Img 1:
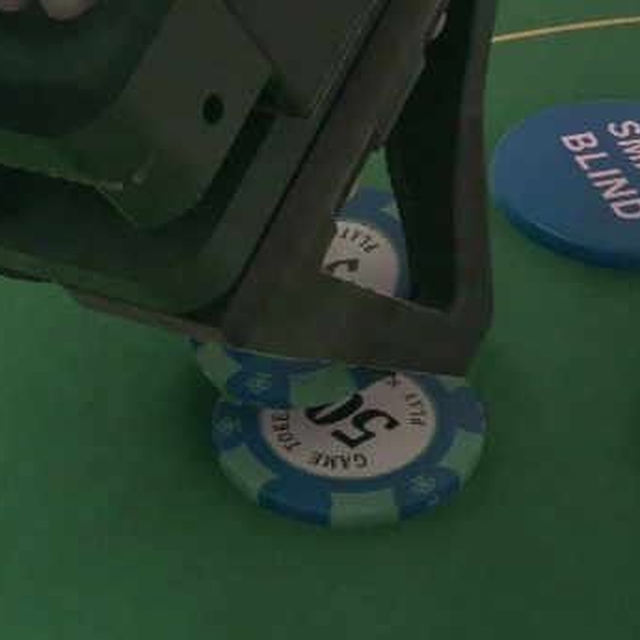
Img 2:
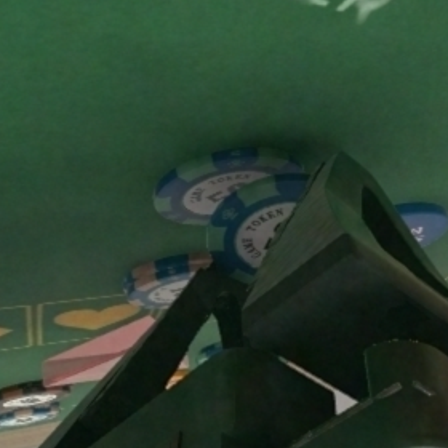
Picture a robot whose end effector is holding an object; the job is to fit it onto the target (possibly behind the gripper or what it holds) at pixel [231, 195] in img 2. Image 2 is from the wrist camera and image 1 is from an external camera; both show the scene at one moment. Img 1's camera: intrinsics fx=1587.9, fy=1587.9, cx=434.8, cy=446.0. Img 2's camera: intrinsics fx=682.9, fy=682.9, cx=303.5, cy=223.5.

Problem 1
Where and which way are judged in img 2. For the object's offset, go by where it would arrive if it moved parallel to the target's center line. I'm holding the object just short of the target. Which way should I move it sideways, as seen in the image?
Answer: Left.

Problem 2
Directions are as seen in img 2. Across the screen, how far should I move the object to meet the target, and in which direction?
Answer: 12 mm to the left

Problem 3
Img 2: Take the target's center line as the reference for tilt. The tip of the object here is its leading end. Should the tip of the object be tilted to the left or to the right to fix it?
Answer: The tip should be tilted to the left.

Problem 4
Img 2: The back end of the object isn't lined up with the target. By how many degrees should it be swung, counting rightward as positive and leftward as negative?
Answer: +3.1°

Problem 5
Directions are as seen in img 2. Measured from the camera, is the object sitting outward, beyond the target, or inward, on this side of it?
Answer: Inward

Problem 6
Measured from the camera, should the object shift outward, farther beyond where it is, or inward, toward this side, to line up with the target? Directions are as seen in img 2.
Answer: Outward

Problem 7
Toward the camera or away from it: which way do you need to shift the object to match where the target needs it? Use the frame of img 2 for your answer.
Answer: Away

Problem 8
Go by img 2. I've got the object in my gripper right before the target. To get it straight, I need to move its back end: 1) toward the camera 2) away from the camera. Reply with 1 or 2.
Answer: 2

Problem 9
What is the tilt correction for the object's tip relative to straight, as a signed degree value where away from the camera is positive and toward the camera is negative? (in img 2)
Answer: -22.0°

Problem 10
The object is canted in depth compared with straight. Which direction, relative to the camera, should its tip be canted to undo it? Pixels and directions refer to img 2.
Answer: Toward the camera
